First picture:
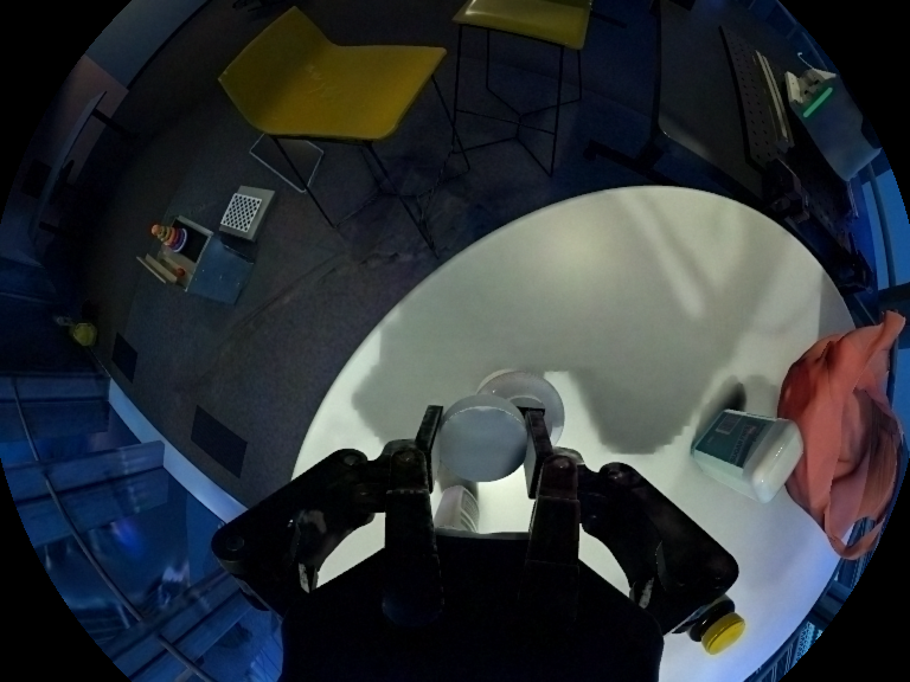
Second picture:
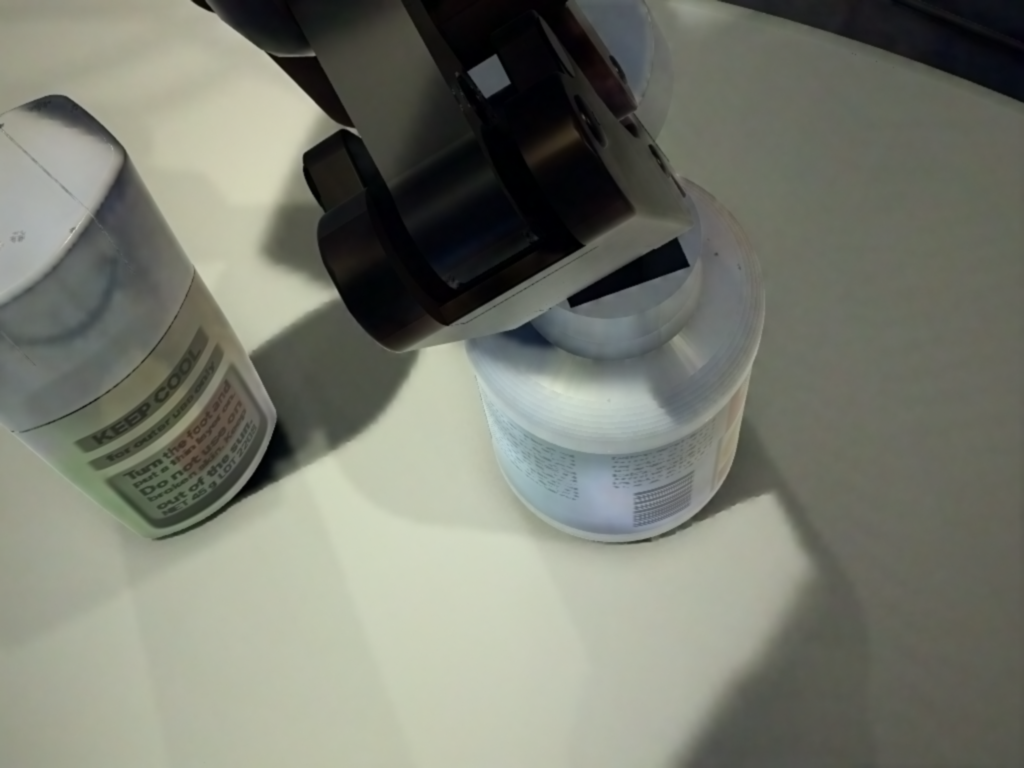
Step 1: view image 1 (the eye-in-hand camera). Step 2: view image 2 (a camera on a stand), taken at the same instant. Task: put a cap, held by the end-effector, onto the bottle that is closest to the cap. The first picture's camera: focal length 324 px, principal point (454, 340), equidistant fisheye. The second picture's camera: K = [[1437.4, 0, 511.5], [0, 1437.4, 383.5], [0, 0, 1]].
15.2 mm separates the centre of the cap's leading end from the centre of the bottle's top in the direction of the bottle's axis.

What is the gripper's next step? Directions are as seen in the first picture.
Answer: Tilt the cap's tail end 19 degrees toward the top of the picture, pivoting on its leading end. Shift the cap 19.6 mm right. Then slide it straight on.
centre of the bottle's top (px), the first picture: (522, 427)
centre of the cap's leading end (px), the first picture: (483, 433)
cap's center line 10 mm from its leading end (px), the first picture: (482, 445)
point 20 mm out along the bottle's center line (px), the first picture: (527, 436)
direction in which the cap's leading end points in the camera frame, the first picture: [0.09, -0.26, 0.96]
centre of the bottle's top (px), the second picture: (608, 234)
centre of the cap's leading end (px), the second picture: (556, 93)
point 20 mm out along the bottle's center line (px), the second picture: (605, 172)
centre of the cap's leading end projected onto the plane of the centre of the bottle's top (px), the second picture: (560, 143)
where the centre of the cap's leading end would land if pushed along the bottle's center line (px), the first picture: (483, 426)

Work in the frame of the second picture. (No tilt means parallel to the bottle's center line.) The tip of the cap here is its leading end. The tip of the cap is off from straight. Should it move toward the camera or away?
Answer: toward

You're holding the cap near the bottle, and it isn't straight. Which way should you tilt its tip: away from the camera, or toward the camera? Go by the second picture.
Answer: toward
